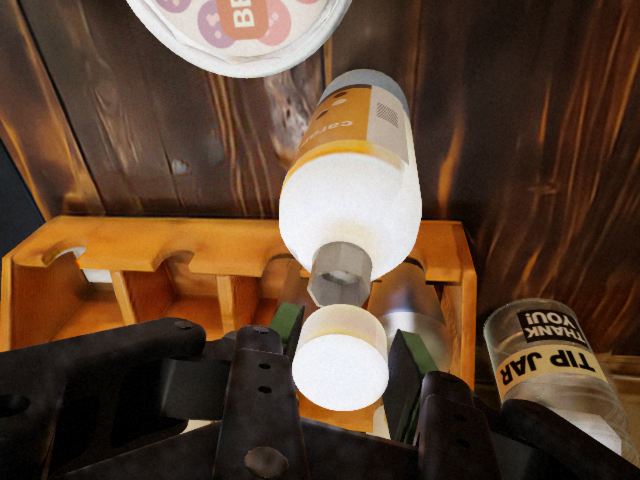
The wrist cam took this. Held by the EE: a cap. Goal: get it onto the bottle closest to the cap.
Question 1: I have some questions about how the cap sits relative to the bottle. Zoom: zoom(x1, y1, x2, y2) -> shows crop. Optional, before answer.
zoom(230, 240, 410, 420)
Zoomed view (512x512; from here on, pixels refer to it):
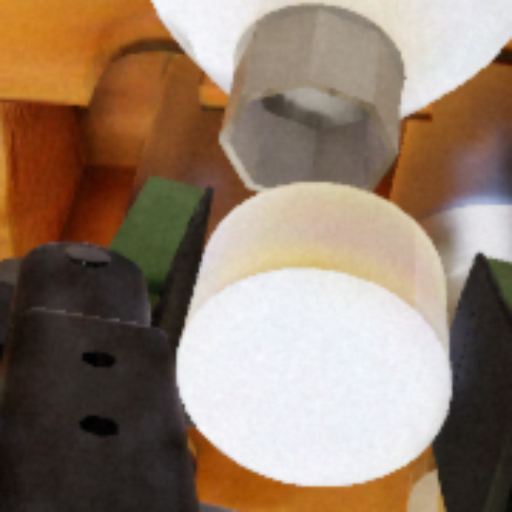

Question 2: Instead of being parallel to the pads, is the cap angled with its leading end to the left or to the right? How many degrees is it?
1° left

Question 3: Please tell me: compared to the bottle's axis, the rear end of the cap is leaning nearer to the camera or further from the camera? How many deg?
14° nearer

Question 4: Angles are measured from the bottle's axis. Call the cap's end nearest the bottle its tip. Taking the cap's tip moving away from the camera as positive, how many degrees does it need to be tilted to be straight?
-14°
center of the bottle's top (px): (307, 147)
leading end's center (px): (321, 286)
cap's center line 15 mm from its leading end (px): (313, 362)
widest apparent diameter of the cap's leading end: 245 px
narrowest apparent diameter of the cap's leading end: 198 px
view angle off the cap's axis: 38°
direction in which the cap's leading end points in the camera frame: [0.12, -0.39, 0.91]
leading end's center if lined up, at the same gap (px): (289, 281)
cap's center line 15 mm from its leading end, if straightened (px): (311, 382)
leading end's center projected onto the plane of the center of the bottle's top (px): (336, 151)
